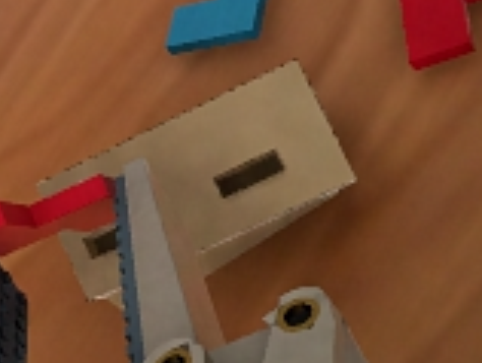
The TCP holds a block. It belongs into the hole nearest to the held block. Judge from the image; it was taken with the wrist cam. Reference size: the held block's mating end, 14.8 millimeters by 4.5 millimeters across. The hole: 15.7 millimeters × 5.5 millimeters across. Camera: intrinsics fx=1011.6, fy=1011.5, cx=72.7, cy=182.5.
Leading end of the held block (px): (115, 209)
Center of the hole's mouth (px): (117, 235)
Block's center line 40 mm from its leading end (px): (49, 196)
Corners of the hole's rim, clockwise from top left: (82, 238), (143, 210), (152, 231), (91, 260)
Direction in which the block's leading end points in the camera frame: [0.33, 0.08, 0.94]
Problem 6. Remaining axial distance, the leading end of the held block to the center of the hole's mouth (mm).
Can't tell exactly from nearly end-on: roughly 0 to 22 mm. A side view would help.
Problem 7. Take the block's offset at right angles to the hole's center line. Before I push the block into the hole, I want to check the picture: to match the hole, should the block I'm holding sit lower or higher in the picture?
lower
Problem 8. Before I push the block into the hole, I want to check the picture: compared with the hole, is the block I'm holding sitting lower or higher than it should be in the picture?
higher
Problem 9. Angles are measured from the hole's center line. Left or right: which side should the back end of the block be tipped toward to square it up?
Right
